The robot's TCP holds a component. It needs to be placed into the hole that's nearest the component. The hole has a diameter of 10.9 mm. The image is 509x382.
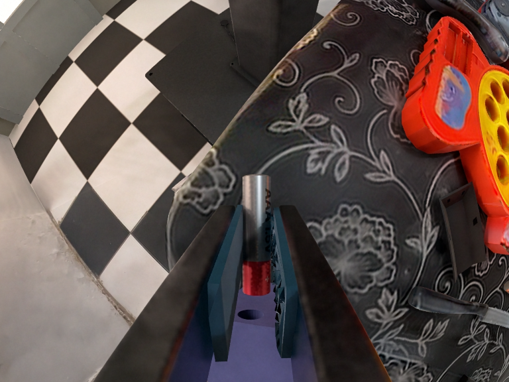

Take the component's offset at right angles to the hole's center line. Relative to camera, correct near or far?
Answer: Far

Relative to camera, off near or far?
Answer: Near

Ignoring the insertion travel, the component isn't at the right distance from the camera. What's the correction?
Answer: Move it farther from the camera.

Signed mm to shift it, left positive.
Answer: 2.3 mm

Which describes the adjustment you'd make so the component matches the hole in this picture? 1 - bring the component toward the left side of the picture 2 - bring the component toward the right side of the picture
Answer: 1

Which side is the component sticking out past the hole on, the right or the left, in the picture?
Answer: right
